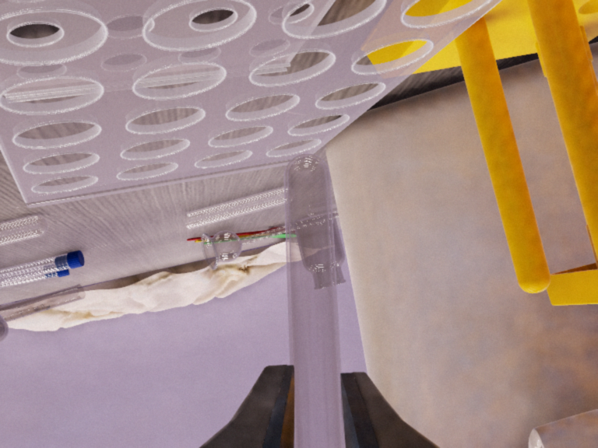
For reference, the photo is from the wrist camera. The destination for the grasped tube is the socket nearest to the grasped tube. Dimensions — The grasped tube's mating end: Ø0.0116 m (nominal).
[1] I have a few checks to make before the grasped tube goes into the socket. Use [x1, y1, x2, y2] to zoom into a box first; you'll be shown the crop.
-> [180, 70, 420, 310]
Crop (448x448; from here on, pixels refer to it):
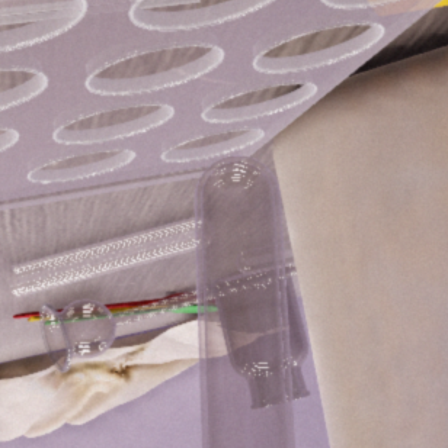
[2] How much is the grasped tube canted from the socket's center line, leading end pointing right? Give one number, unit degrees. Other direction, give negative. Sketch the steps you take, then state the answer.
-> Leading end at (235, 159)
30 mm back along its center line: (245, 374)
If it were straight, that would be at (288, 374)
The difference has a component of 41.3 px left
At about 7.68 px/mm, that's 41.3 / 7.68 = 5.4 mm
Its back end leans asin(5.4 / 30) = 10° that way, so its leading end points right
Answer: +10
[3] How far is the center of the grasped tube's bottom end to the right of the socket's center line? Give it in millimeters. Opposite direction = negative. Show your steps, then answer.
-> Leading end at (235, 159), socket at (213, 146)
Gap along the axis ≈ 2.8 mm
Pushed straight in, it lands at (231, 139)
Its miss has a component of 19.1 px right
Scale that way ≈ 7.34 px/mm
Offset = 19.1 / 7.34 = 2.6 mm
Answer: +2.6
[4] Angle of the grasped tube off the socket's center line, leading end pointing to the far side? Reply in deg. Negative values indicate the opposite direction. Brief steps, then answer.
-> If it were straight, the grasped tube would be seen about 79° from end-on
It's seen about 66° from end-on
Its back end leans 79 - 66 = 13° to the near side, so its leading end points to the far side
Answer: +13
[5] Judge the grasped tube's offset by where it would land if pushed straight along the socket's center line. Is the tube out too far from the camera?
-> No
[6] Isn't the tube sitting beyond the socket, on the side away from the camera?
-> No
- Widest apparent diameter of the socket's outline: 99 px
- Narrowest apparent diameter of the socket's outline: 21 px
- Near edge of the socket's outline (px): (210, 135)
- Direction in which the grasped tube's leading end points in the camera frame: [-0.04, -0.95, 0.31]
